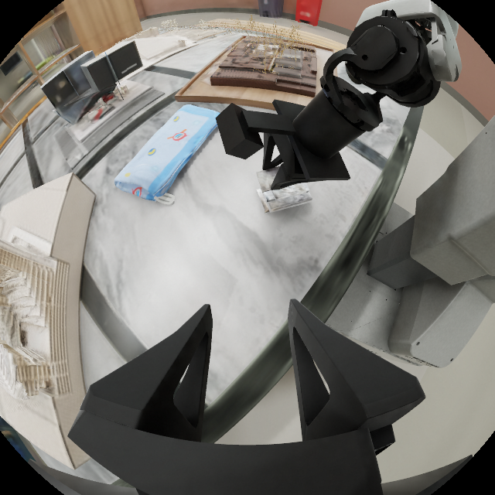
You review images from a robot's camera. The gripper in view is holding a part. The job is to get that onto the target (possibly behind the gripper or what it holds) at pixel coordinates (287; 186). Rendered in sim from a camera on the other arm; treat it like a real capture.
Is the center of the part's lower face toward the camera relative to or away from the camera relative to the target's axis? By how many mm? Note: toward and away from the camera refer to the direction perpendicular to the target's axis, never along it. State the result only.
13 mm toward
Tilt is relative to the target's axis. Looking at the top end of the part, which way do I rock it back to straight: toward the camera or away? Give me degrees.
Away from the camera, 15°
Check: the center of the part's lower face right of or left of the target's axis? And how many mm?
25 mm left
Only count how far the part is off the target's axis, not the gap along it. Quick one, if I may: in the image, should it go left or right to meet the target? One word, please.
right
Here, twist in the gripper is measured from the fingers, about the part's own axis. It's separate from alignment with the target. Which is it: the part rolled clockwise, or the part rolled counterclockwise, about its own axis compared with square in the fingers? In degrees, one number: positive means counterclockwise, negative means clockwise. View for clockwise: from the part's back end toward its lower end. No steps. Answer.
-1
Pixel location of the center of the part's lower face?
[272, 180]
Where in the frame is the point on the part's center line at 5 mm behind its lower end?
[272, 178]
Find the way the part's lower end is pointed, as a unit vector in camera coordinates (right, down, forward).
[0.12, 0.07, 0.99]
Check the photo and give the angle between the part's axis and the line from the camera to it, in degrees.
22
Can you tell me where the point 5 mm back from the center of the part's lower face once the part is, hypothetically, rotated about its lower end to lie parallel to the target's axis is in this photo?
[272, 177]
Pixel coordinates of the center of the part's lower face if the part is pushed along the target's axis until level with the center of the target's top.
[270, 190]
